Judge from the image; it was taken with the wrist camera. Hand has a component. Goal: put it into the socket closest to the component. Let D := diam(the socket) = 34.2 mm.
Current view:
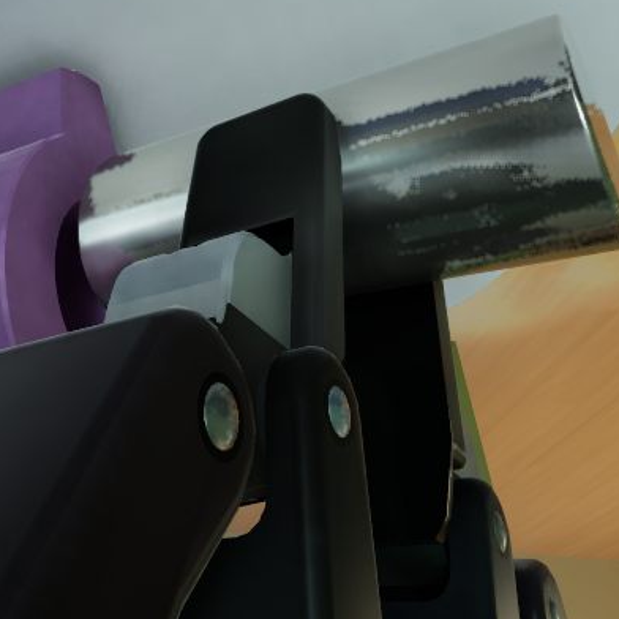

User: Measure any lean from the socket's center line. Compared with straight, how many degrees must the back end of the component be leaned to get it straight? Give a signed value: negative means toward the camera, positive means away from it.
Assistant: +12°
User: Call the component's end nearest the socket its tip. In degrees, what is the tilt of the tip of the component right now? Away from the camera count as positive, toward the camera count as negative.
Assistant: +12°
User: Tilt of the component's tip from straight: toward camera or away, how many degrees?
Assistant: Away, 12°
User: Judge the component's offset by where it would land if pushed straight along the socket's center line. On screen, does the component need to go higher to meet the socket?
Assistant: No
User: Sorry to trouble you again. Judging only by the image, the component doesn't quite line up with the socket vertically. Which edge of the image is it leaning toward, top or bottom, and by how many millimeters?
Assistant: Top, 6.7 mm
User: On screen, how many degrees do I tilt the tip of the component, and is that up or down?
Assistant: 3°, down
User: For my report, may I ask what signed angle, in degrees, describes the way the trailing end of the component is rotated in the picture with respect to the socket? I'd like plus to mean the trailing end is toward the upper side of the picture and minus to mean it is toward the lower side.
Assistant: -3°
